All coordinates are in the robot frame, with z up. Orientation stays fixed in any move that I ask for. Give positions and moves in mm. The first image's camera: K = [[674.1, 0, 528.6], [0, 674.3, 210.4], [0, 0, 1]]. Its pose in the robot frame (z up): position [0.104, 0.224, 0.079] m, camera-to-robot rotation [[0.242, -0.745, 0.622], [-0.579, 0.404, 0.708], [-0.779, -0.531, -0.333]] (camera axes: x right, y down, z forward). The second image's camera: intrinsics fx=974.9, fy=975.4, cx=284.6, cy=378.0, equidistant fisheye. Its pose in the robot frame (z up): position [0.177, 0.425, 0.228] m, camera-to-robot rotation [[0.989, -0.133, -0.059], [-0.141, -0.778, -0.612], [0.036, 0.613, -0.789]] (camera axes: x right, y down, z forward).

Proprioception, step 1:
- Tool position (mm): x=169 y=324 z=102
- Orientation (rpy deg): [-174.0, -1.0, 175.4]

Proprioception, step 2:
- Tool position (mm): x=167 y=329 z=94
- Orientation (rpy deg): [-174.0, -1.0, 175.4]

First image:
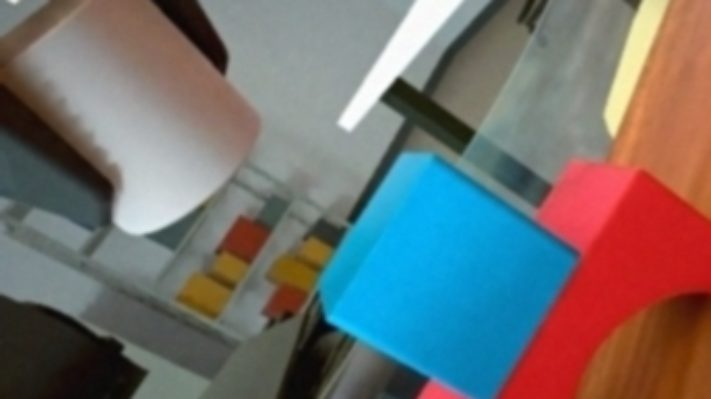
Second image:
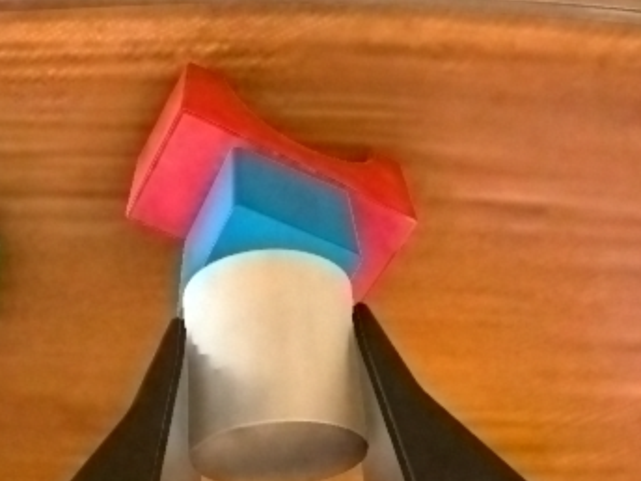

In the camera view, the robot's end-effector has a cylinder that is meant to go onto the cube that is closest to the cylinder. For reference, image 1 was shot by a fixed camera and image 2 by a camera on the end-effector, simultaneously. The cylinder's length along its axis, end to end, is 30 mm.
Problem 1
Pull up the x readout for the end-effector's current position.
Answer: 167 mm

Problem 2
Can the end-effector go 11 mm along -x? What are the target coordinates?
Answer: x=156 y=329 z=94

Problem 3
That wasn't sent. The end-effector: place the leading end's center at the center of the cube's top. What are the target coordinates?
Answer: x=165 y=313 z=66

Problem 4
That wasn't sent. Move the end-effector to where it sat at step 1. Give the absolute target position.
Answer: x=169 y=324 z=102
